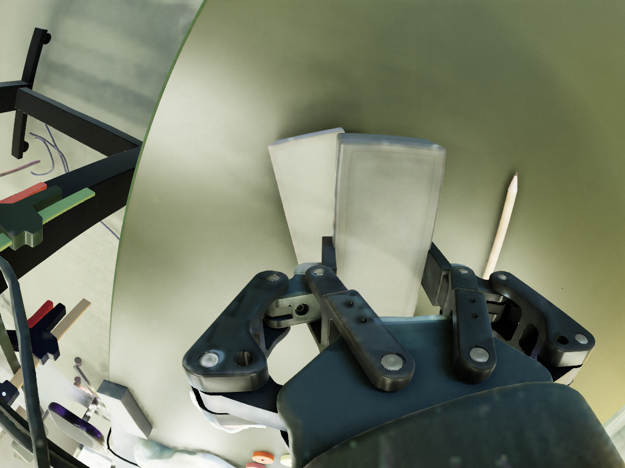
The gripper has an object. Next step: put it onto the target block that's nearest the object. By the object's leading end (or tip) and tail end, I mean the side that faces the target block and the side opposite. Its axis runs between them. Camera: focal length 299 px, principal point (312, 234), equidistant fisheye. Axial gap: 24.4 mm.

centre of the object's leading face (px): (373, 240)
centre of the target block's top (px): (325, 228)
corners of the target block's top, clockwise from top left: (267, 146), (345, 130), (371, 296), (308, 305)
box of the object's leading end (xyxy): [327, 131, 427, 318]
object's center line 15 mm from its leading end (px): (376, 252)
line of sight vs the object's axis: 28.7 degrees
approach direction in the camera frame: [0.04, -0.41, 0.91]
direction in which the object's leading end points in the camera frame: [0.04, -0.44, 0.90]
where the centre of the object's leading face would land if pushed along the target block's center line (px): (368, 224)
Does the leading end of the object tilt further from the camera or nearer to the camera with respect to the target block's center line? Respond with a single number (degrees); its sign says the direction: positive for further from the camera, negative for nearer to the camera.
-1.9
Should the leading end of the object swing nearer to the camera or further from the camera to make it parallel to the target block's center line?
further
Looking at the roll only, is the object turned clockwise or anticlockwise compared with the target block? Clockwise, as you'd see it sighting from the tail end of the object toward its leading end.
clockwise
